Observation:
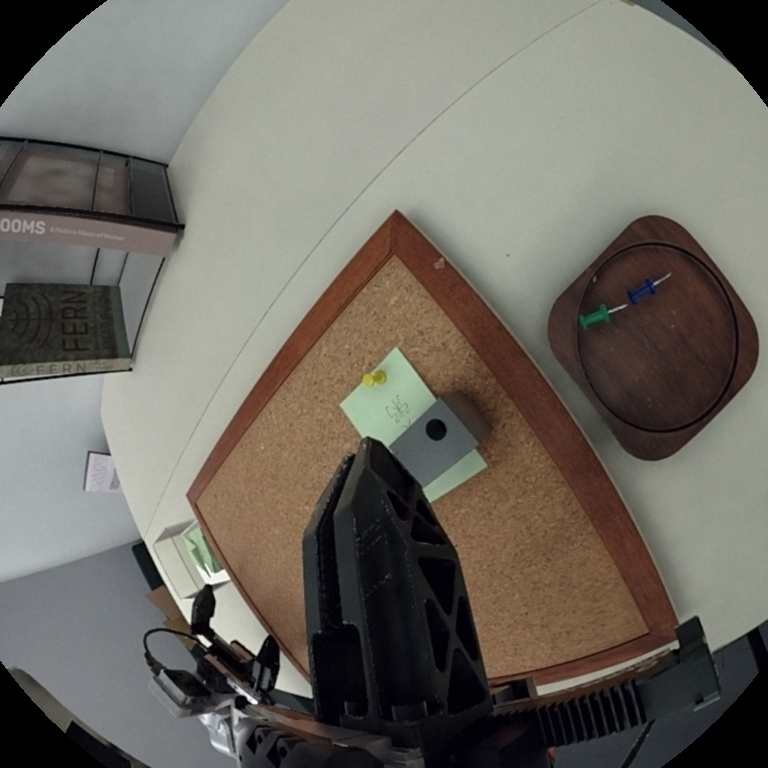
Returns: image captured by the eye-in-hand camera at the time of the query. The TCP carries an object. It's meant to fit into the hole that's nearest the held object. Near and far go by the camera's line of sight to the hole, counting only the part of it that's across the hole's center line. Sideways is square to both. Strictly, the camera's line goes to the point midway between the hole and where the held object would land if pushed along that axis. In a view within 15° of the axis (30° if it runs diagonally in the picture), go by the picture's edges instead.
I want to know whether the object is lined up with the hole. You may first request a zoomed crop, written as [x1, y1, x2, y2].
[380, 390, 480, 490]
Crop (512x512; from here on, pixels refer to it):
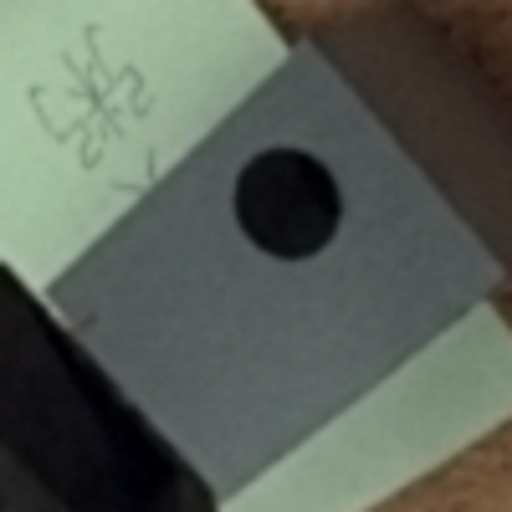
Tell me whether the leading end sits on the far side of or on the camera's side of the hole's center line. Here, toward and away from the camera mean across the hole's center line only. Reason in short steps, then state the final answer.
Leading end at x=98, y=315, hole at x=286, y=203
Gap along the axis ≈ 28.6 mm
Pushed straight in, it lands at x=266, y=217
Its miss has a component of 24.6 px away from the camera
Scale that way ≈ 11.01 px/mm
Offset = 24.6 / 11.01 = 2.2 mm
Answer: Far side
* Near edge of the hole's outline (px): x=332, y=176
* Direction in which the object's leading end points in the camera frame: [0.52, -0.12, 0.84]
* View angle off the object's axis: 34°
